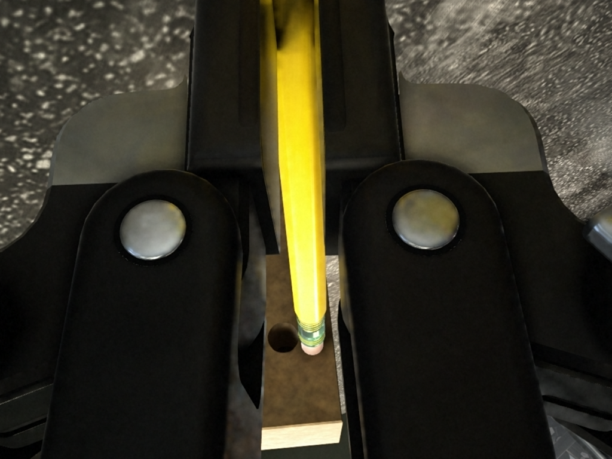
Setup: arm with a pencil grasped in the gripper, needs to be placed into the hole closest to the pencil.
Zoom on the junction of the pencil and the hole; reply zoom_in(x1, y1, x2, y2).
zoom_in(230, 260, 390, 420)
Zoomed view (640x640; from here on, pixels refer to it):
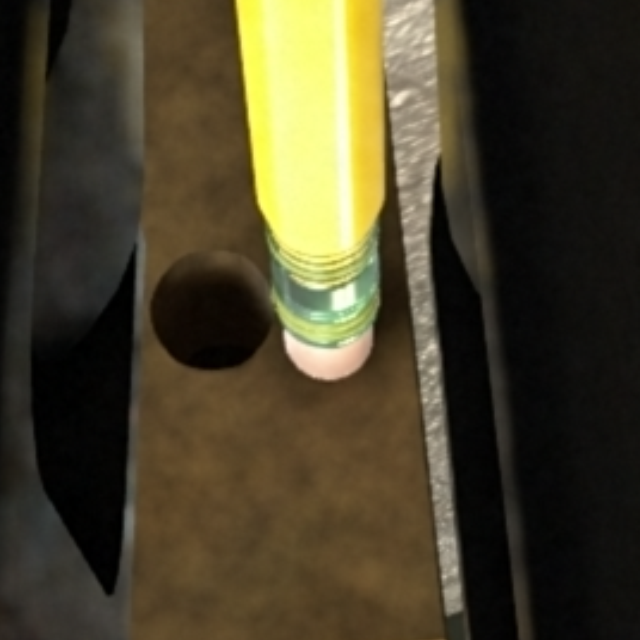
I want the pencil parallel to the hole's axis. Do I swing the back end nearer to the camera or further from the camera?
nearer
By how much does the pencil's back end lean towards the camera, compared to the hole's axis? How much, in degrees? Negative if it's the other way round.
-5
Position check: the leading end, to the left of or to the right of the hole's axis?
right
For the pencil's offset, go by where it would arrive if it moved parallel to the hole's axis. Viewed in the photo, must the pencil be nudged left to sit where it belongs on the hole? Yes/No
Yes
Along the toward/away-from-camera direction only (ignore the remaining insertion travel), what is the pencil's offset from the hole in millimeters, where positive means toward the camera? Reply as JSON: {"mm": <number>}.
{"mm": 3.6}
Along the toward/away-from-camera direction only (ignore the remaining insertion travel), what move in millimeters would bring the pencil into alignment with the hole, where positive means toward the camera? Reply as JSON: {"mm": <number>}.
{"mm": -3.6}
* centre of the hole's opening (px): (212, 309)
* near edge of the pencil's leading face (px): (333, 382)
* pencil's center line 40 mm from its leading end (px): (314, 88)
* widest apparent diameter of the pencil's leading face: 87 px
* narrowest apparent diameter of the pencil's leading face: 82 px
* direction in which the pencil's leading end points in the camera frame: [0.03, 0.52, 0.85]
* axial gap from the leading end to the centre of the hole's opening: 1.5 mm
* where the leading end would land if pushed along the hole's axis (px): (329, 347)
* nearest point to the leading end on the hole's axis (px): (211, 303)
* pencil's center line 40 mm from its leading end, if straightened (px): (324, 141)
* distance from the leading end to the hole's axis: 8.9 mm
